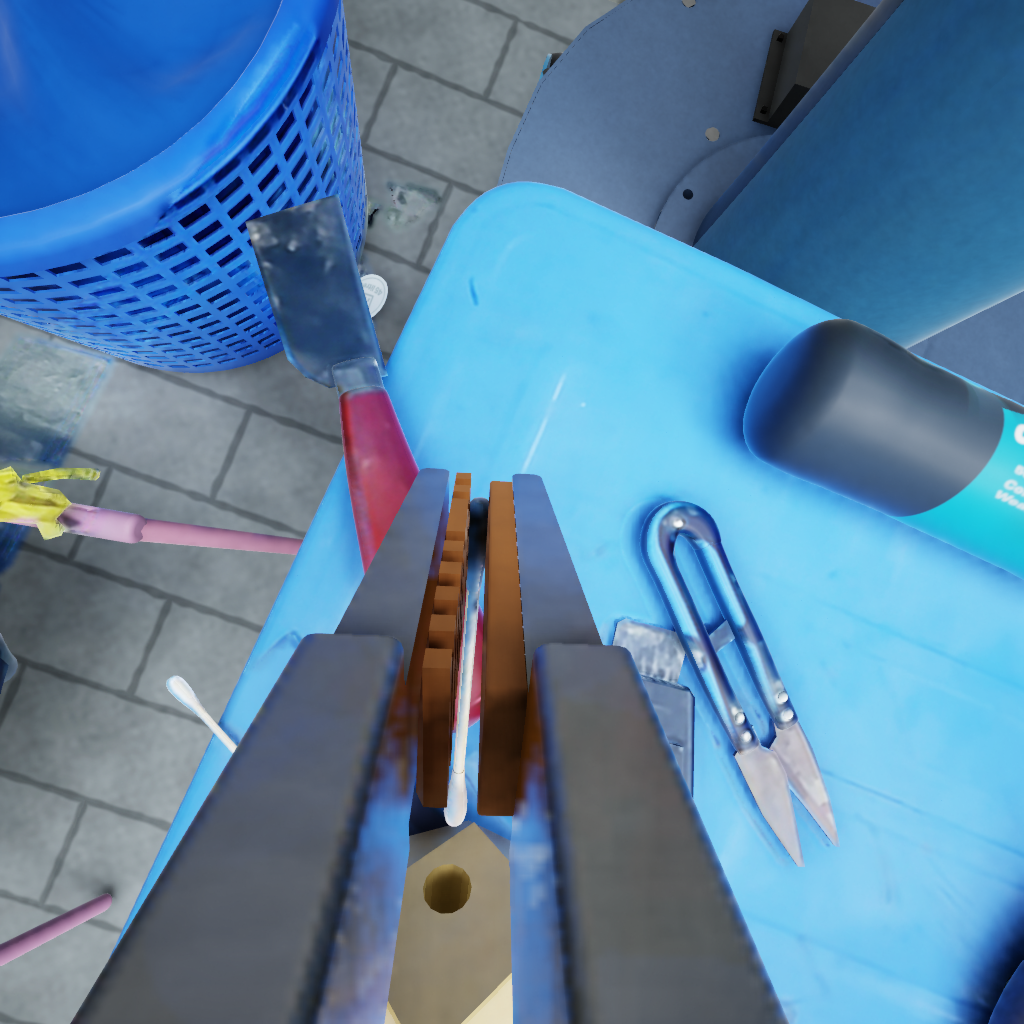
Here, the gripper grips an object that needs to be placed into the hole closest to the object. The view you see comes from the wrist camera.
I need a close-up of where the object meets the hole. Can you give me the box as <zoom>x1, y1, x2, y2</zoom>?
<zoom>310, 660, 610, 960</zoom>
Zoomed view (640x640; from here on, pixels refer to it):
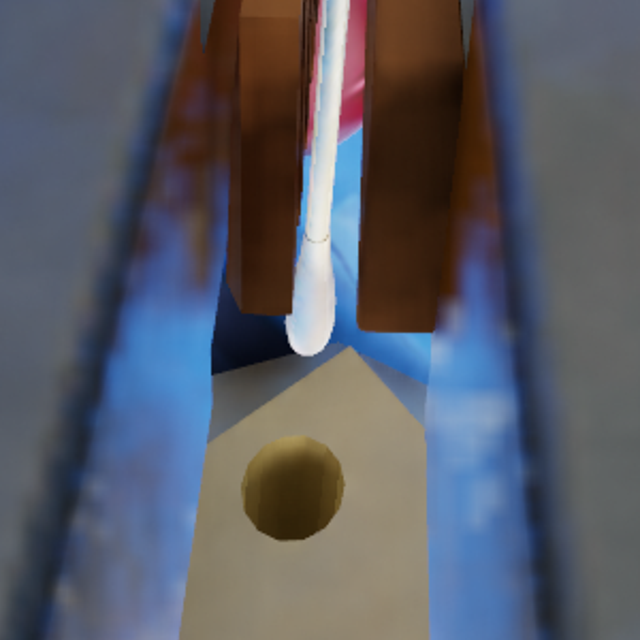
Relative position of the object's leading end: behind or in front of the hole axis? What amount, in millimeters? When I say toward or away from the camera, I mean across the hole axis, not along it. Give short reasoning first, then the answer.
Leading end at [307, 343], hole at [293, 486]
Gap along the axis ≈ 20.5 mm
Pushed straight in, it lands at [293, 503]
Its miss has a component of 17.2 px toward the viewer
Scale that way ≈ 10.17 px/mm
Offset = 17.2 / 10.17 = 1.7 mm
=> In front, 1.7 mm
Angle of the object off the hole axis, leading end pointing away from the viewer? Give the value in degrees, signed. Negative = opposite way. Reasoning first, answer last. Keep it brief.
If it were straight, the object would be seen about 41° from end-on
It's seen about 34° from end-on
Its tail end leans 41 - 34 = 7° toward the viewer, so its leading end points away from the viewer
=> 7
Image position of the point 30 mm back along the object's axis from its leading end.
[326, 103]
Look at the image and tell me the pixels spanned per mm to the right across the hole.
10.0
